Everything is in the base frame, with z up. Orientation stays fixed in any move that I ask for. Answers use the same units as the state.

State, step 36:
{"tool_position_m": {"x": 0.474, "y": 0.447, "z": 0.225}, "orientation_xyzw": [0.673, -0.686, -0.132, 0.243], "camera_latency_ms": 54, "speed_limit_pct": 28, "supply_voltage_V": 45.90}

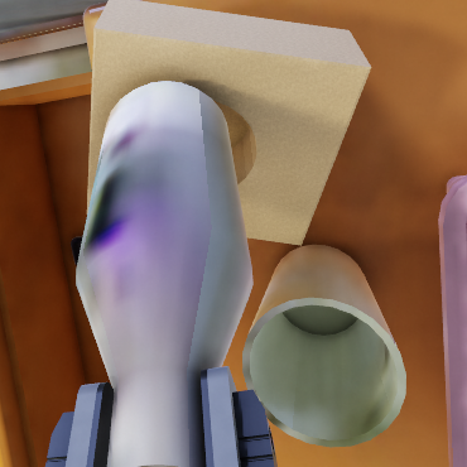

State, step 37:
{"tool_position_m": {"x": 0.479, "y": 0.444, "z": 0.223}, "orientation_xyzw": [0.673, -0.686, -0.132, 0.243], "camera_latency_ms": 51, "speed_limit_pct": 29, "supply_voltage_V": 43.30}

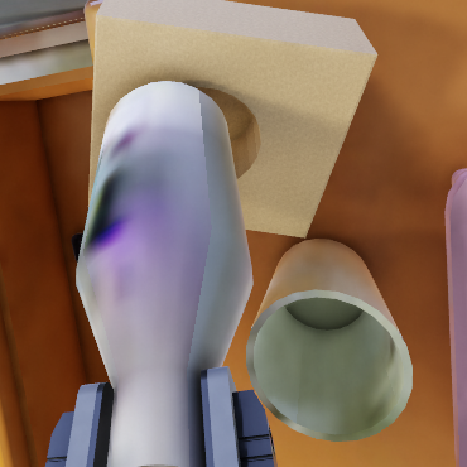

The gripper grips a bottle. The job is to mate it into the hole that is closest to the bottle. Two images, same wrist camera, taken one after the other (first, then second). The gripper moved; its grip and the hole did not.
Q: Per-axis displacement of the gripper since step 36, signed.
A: {"x": 0.005, "y": -0.003, "z": -0.002}
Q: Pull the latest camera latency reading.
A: 51 ms
